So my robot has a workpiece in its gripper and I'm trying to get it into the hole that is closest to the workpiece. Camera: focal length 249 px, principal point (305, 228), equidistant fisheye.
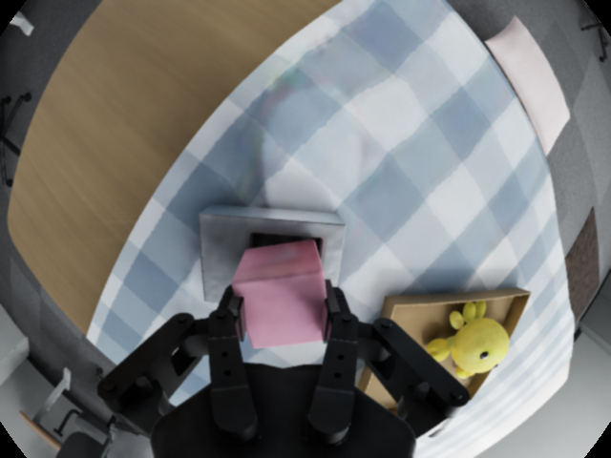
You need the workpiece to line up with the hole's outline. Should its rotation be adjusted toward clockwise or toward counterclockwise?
It should be adjusted toward clockwise.
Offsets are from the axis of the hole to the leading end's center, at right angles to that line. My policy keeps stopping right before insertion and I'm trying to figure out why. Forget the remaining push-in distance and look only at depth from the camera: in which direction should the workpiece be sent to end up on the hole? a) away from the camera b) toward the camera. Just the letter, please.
b
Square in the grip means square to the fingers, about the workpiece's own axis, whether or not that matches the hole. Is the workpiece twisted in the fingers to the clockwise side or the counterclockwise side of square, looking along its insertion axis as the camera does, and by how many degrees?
the counterclockwise side, 11.0 degrees
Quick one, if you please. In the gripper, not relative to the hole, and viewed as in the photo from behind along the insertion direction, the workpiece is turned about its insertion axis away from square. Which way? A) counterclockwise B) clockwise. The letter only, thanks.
A
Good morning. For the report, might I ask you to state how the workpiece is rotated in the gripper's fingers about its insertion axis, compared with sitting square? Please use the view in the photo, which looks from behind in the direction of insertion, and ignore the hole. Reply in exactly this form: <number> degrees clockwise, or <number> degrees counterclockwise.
11.0 degrees counterclockwise
